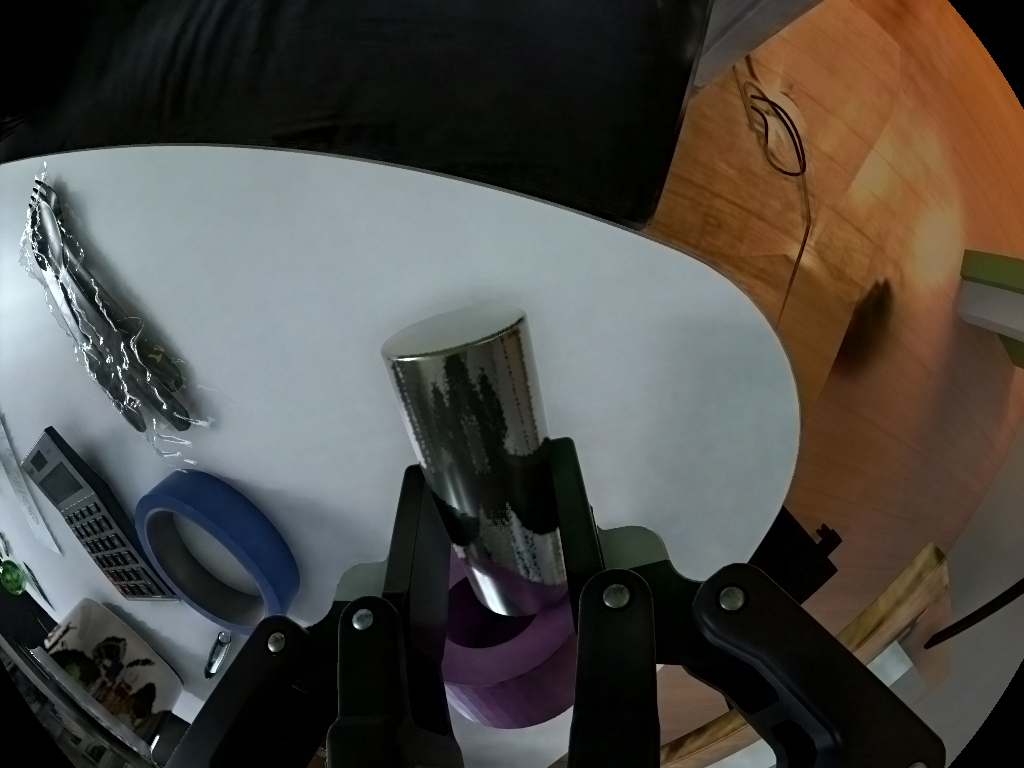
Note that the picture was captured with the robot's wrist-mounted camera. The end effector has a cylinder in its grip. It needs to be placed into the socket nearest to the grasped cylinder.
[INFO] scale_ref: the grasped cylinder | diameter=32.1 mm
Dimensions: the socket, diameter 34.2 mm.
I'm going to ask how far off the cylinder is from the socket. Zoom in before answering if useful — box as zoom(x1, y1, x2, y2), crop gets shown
zoom(300, 260, 790, 750)
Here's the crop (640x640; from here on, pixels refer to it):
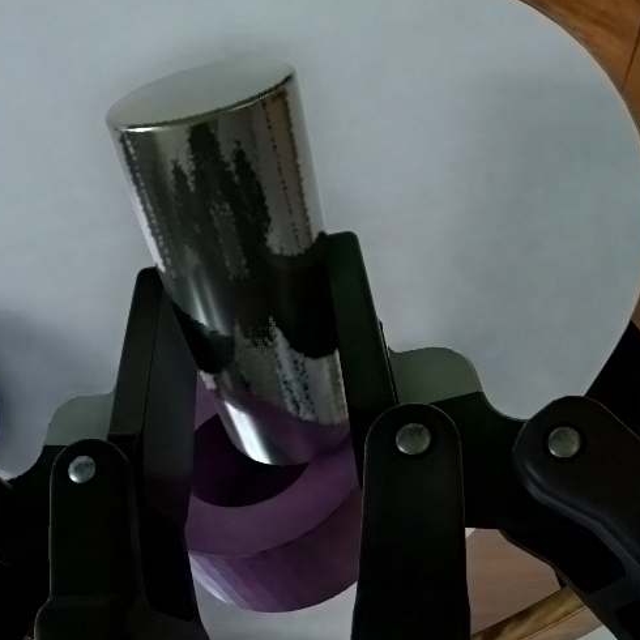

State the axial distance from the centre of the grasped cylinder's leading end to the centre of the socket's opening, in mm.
3.1 mm

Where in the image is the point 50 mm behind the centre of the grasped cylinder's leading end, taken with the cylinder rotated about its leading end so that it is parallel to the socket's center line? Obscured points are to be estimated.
[220, 238]

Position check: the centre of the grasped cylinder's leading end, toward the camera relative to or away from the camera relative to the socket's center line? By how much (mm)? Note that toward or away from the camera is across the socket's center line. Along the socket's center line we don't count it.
away, 2.7 mm

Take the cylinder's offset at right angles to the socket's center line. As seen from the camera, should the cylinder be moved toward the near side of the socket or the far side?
near

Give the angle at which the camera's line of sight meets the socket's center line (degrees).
44°

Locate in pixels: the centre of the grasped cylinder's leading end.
[290, 412]

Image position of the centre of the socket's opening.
[245, 449]

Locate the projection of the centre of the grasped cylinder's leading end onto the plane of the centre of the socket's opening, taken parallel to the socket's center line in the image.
[294, 420]

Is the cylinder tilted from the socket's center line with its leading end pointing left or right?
left

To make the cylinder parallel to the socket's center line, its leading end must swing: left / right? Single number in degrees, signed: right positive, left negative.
3

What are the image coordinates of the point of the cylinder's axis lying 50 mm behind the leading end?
[241, 247]

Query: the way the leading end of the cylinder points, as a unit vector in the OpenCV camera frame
[0.20, 0.89, 0.41]

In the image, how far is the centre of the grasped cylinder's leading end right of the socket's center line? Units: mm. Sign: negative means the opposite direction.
13.8

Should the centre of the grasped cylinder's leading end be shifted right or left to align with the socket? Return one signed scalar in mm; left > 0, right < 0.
13.8

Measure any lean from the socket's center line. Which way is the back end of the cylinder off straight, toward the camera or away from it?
Toward the camera, by 7°.

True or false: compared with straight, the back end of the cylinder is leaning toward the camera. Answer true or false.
true
